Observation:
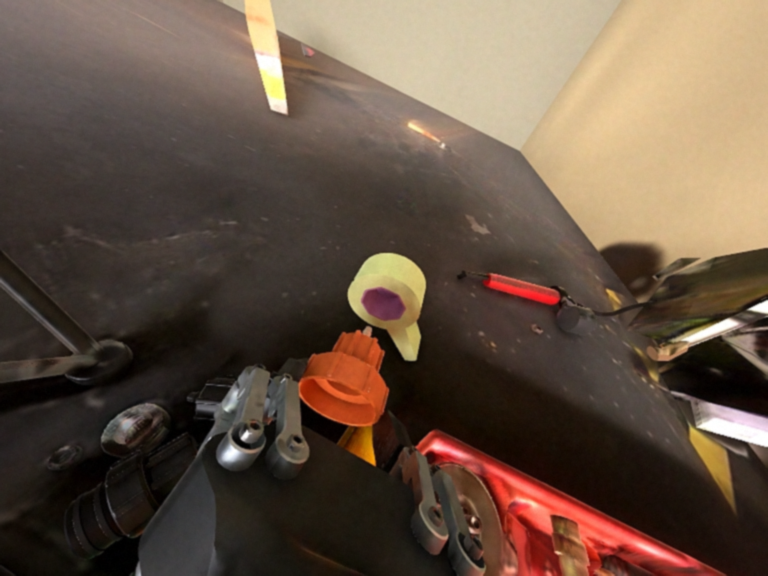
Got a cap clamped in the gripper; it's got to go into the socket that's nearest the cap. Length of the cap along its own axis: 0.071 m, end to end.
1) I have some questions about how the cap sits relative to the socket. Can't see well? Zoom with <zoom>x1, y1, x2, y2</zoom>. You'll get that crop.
<zoom>270, 260, 470, 460</zoom>
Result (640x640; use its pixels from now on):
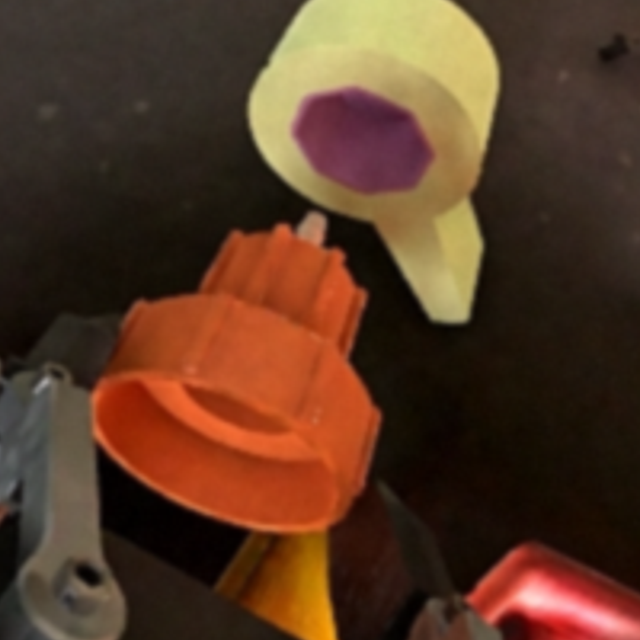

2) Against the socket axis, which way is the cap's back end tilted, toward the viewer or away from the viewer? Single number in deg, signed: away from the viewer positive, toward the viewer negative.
-4

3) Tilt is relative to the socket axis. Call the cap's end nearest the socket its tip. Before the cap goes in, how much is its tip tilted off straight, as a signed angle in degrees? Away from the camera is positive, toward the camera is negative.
+4°
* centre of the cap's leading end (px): (316, 219)
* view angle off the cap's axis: 50°
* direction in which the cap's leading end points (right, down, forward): [0.26, -0.57, 0.78]

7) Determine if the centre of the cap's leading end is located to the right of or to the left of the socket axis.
left
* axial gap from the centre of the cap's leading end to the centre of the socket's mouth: 29.3 mm

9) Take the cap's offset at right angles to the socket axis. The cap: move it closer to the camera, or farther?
Closer

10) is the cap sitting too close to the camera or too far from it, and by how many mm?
too far from the camera, 4.9 mm
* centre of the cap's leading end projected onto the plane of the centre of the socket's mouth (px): (346, 149)
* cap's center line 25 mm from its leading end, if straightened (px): (286, 291)
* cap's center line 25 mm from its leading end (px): (287, 287)
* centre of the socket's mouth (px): (360, 143)
